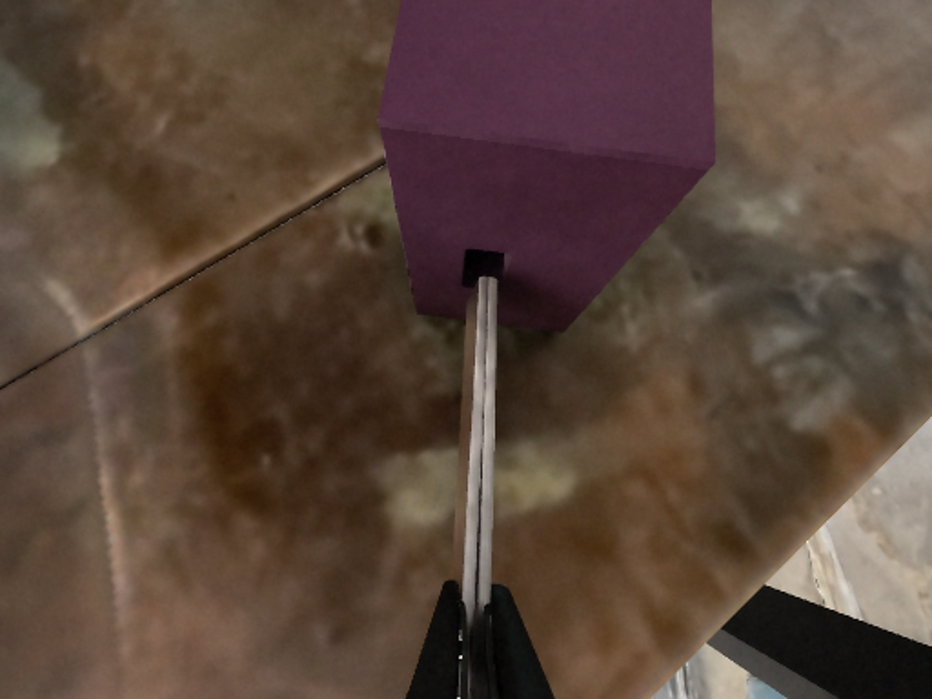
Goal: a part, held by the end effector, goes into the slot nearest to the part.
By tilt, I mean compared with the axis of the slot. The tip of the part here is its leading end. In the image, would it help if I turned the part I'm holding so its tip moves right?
Yes

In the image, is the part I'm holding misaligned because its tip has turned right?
No

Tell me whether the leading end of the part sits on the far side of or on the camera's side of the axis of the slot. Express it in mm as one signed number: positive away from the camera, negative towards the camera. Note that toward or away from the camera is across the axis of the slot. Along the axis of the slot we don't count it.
3

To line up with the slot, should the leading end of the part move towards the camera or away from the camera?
towards

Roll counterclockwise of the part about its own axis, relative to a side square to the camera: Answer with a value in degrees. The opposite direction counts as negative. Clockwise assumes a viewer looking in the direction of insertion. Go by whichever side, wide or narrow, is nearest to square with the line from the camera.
-11

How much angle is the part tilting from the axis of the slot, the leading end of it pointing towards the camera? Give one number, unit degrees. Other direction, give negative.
-1

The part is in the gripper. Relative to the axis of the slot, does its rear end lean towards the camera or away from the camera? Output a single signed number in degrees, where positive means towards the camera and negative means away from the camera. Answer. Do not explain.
1

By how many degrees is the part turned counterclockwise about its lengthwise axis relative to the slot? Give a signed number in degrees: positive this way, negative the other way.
-8

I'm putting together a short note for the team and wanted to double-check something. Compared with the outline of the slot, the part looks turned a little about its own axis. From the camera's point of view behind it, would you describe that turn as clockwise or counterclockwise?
Clockwise

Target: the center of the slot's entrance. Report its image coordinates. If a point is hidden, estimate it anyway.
(484, 272)

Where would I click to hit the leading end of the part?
(481, 289)

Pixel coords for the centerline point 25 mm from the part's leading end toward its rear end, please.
(477, 402)

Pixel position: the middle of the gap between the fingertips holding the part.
(469, 611)

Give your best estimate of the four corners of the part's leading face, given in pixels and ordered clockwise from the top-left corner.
(479, 274), (498, 276), (483, 302), (466, 300)

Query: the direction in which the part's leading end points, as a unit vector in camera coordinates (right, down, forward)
[0.05, -0.96, 0.27]

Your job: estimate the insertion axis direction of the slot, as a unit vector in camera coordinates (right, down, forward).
[0.12, -0.96, 0.25]

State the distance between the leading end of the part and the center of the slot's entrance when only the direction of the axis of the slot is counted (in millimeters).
3

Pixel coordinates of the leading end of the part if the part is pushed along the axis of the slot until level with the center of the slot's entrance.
(483, 276)

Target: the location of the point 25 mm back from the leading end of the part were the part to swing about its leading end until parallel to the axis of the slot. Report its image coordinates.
(468, 401)
